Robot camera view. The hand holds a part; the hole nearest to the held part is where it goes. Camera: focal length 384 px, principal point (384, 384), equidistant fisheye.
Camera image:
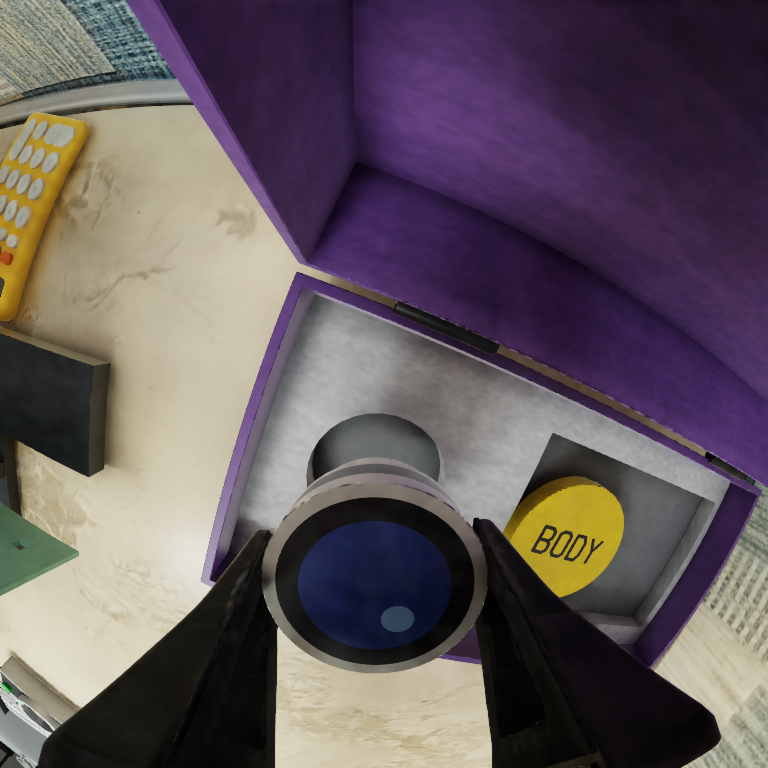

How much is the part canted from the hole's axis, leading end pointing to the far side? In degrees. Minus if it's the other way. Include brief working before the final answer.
Leading end at (375, 525)
30 mm back along its center line: (375, 562)
If it were straight, that would be at (376, 576)
The difference has a component of 13.2 px to the near side
At about 2.88 px/mm, that's 13.2 / 2.88 = 4.6 mm
Its tail end leans asin(4.6 / 30) = 9° that way, so its leading end points to the far side
So: 9
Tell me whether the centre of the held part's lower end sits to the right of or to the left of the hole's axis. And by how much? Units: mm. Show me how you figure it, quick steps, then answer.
Leading end at (375, 525), hole at (376, 481)
Gap along the axis ≈ 28.2 mm
Pushed straight in, it lands at (375, 493)
Its miss has a component of 0.5 px left
Scale that way ≈ 2.44 px/mm
Offset = 0.5 / 2.44 = 0.2 mm
So: 0.2 mm left
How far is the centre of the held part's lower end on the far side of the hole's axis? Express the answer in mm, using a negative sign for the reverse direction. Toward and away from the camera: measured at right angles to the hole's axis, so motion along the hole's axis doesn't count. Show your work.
Leading end at (375, 525), hole at (376, 481)
Gap along the axis ≈ 28.2 mm
Pushed straight in, it lands at (375, 493)
Its miss has a component of 11.5 px to the far side
Scale that way ≈ 2.21 px/mm
Offset = 11.5 / 2.21 = 5.2 mm
So: 5.2
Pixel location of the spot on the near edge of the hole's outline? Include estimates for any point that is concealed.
(376, 412)
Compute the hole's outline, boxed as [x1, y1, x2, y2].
[306, 413, 445, 541]
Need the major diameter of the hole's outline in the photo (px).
140
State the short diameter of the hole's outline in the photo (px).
128
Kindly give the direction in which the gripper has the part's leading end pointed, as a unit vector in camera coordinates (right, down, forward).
[-0.01, 0.02, 1.00]
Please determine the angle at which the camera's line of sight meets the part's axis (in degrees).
20
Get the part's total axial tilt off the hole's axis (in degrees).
9
